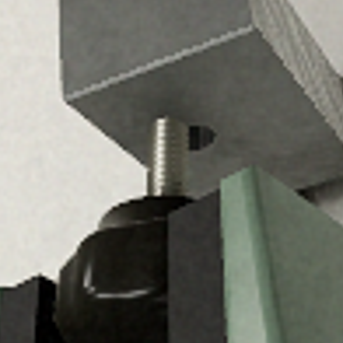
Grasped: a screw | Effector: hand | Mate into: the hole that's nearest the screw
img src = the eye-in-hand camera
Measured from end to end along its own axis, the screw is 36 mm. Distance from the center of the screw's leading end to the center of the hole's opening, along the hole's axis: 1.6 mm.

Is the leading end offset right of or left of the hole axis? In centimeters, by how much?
0.31 cm left

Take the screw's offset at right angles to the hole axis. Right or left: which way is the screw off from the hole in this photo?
It's off to the left.

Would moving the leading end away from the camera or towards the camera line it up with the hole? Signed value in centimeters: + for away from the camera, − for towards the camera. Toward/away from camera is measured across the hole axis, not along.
0.61

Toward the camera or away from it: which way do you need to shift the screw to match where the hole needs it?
Away

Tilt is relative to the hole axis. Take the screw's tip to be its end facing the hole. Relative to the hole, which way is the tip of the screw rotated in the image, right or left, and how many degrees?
Right, 6.4 degrees

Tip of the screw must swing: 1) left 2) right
1

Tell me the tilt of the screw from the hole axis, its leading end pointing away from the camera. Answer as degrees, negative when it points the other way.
8.4

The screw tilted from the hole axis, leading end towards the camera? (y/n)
No
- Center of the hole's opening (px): [190, 139]
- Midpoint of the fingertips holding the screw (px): [160, 287]
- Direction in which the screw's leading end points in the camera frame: [-0.03, -0.73, 0.68]
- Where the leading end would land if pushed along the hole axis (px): [167, 120]
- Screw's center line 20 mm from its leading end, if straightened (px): [184, 259]
